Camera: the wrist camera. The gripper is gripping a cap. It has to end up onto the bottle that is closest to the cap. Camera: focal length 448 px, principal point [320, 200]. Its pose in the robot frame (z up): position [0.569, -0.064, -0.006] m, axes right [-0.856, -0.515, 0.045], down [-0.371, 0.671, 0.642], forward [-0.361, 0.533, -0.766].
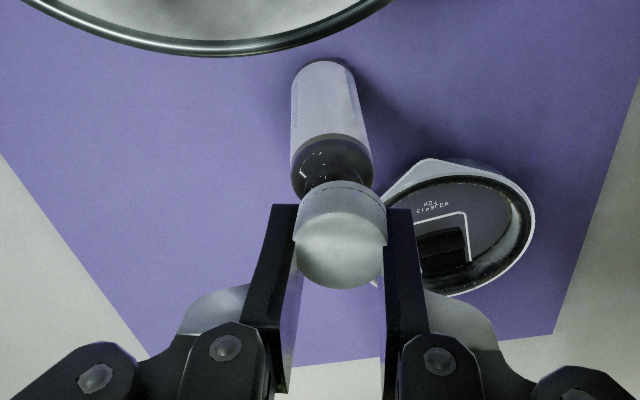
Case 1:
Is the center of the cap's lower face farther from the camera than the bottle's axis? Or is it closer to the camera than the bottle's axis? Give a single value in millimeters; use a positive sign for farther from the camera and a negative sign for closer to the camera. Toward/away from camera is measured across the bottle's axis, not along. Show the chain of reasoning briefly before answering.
Leading end at [341, 219], bottle at [334, 199]
Gap along the axis ≈ 12.7 mm
Pushed straight on, it lands at [337, 186]
Its miss has a component of 12.6 px closer to the camera
Scale that way ≈ 2.92 px/mm
Offset = 12.6 / 2.92 = 4.3 mm
Final answer: -4.3

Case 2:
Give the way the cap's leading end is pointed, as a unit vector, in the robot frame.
[-0.19, 0.07, -0.98]

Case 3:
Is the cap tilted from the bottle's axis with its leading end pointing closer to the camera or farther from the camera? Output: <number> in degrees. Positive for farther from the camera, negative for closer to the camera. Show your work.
If it were straight, the cap would be seen about 43° from end-on
It's seen about 33° from end-on
Its tail end leans 43 - 33 = 10° closer to the camera, so its leading end points farther from the camera
Final answer: 10

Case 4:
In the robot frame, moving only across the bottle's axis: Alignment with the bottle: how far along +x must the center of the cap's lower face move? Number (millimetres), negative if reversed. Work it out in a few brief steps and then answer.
Move right ≈ -1.2 mm, along [-0.79, -0.61, 0.00]
Move farther from the camera ≈ 4.3 mm, along [-0.61, 0.79, 0.00]
x: -1.2 × -0.79 + 4.3 × -0.61 = -1.7 mm
Final answer: -1.7

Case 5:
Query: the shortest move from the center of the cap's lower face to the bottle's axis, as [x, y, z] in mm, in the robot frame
[-1.7, 4.1, 0.0]

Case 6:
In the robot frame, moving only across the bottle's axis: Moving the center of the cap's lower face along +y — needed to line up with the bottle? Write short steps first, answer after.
Move right ≈ -1.2 mm, along [-0.79, -0.61, 0.00]
Move farther from the camera ≈ 4.3 mm, along [-0.61, 0.79, 0.00]
y: -1.2 × -0.61 + 4.3 × 0.79 = 4.1 mm
Final answer: yes

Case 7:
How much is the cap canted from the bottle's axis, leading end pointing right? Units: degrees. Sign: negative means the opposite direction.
6

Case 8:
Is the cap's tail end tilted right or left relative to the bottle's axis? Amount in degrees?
6° left

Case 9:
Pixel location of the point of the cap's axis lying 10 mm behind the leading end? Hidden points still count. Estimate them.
[340, 244]

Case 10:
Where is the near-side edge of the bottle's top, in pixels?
[332, 175]

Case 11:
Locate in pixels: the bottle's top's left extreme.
[305, 203]

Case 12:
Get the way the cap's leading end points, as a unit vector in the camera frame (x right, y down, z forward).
[0.08, -0.51, 0.86]

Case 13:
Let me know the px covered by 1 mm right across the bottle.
3.7

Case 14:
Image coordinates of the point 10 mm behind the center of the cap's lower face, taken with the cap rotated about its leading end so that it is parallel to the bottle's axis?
[345, 249]

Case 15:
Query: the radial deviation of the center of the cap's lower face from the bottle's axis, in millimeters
4.5
